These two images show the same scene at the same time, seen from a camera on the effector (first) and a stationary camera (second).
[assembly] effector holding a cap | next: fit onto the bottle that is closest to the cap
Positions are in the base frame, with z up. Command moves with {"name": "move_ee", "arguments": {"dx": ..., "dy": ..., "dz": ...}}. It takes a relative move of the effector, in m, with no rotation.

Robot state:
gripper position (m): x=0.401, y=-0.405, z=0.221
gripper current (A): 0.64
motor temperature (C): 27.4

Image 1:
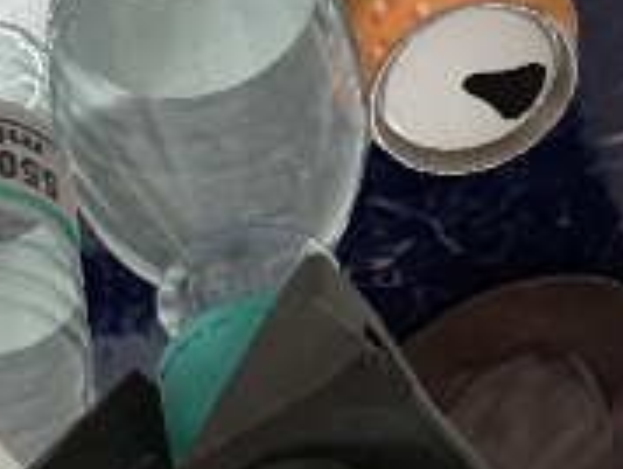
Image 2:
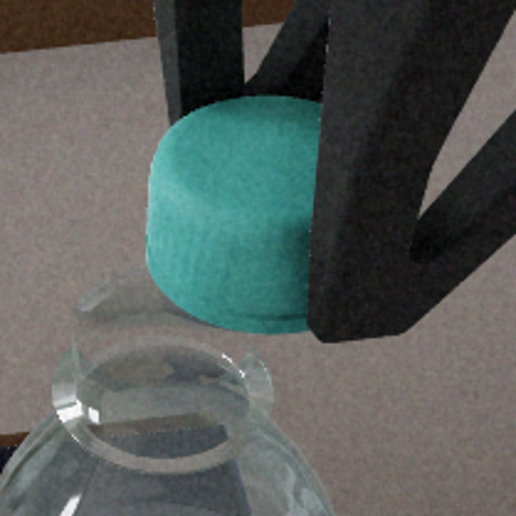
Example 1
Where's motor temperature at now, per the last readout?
27.4 C
